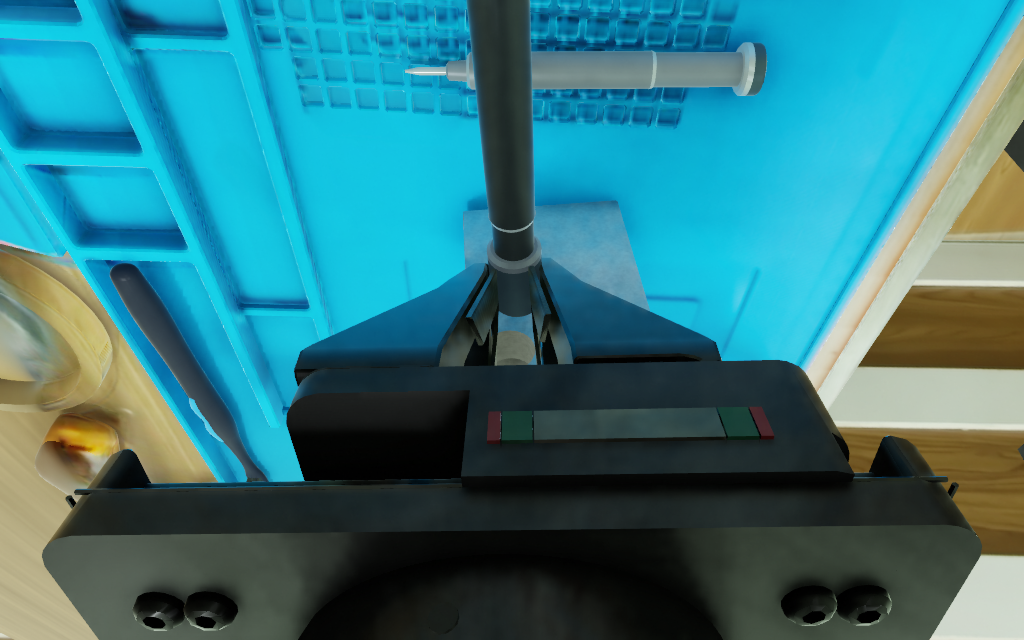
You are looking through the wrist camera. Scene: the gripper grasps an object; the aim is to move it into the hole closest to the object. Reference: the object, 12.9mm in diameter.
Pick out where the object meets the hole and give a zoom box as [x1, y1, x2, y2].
[280, 140, 610, 470]
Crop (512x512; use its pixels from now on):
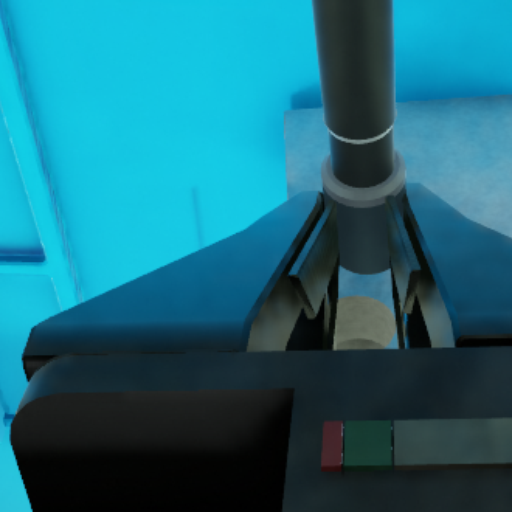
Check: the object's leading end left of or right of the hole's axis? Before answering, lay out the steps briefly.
Leading end at [368, 246], hole at [355, 326]
Gap along the axis ≈ 18.2 mm
Pushed straight in, it lands at [370, 316]
Its miss has a component of 15.4 px right
Scale that way ≈ 5.54 px/mm
Offset = 15.4 / 5.54 = 2.8 mm
Answer: Right
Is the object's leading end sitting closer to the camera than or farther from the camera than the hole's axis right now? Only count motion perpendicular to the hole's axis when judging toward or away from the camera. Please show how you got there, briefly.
Leading end at [368, 246], hole at [355, 326]
Gap along the axis ≈ 18.2 mm
Pushed straight in, it lands at [370, 316]
Its miss has a component of 9.3 px farther from the camera
Scale that way ≈ 4.29 px/mm
Offset = 9.3 / 4.29 = 2.2 mm
Answer: Farther
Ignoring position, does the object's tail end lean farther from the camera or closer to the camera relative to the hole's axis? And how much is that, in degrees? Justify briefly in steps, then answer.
If it were straight, the object would be seen about 44° from end-on
It's seen about 39° from end-on
Its tail end leans 44 - 39 = 5° closer to the camera, so its leading end points farther from the camera
Answer: Closer, 5°
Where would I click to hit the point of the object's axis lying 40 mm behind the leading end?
[356, 62]
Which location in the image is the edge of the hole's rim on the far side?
[354, 295]
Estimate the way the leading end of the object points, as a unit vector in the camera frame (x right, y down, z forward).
[0.05, 0.60, 0.80]
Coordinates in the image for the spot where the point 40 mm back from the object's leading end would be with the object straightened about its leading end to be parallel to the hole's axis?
[361, 46]
